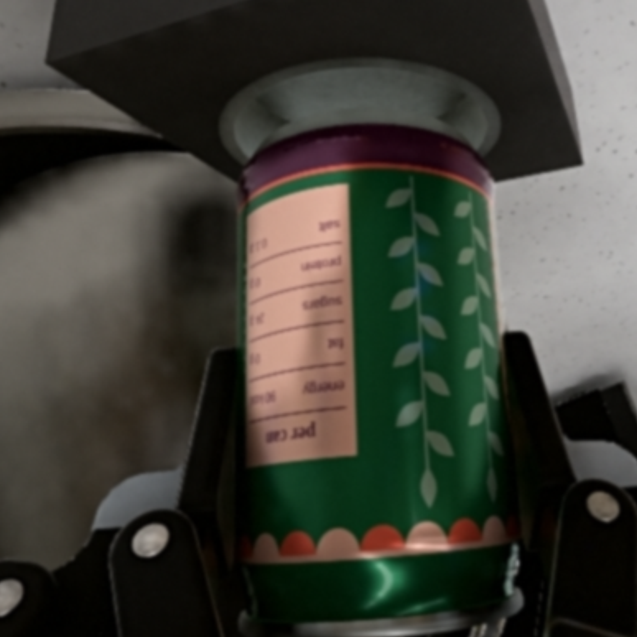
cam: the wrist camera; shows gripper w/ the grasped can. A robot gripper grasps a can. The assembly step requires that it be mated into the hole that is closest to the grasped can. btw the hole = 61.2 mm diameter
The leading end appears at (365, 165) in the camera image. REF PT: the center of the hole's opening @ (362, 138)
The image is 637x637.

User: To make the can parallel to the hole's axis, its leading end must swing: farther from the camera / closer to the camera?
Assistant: Closer
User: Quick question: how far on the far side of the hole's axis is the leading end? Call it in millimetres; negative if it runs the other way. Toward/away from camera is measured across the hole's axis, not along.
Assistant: -4.4
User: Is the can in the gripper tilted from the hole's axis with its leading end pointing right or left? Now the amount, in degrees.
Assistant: 0°
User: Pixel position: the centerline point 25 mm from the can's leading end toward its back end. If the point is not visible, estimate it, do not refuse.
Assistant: (369, 266)
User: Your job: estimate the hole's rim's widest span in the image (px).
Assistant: 252
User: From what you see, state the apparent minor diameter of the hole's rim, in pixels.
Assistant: 121
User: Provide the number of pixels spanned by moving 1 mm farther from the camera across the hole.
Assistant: 1.9
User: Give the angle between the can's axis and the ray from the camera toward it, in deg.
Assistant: 62
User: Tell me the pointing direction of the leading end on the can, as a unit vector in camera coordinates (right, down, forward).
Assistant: [-0.07, -0.91, 0.40]
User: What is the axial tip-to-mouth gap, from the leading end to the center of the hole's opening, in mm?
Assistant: 9.7
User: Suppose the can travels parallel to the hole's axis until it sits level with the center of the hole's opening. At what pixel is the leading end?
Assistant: (364, 129)
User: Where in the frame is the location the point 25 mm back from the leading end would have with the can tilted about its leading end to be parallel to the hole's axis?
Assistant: (368, 267)
